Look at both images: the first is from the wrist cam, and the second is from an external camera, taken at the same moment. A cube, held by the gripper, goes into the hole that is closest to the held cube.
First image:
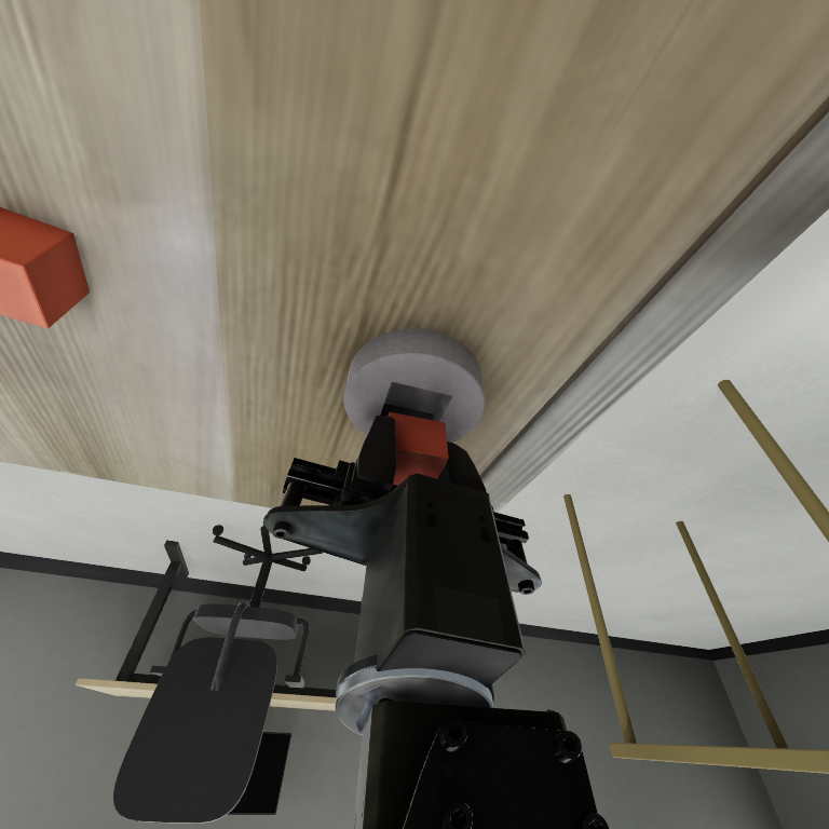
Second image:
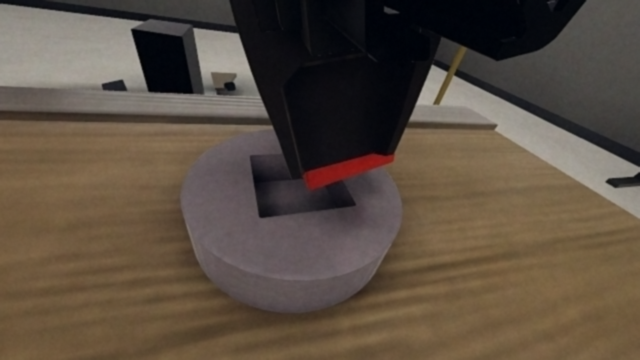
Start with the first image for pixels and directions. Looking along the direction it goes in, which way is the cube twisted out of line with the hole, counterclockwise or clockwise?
It's twisted 4° counterclockwise out of line.
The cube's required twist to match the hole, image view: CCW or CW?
CW
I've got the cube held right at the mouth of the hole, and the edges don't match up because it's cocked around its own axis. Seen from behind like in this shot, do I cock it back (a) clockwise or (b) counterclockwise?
a
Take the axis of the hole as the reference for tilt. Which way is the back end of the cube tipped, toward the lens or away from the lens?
Toward the lens
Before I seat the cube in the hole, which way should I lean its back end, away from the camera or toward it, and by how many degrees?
Away from the camera, by 15 degrees.
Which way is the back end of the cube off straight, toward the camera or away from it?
Toward the camera, by 15°.
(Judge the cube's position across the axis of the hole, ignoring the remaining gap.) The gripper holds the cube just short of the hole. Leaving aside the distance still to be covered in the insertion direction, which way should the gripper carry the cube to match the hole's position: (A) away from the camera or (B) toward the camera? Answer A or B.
B
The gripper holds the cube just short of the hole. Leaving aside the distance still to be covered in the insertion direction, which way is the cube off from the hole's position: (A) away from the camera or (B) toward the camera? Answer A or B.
A
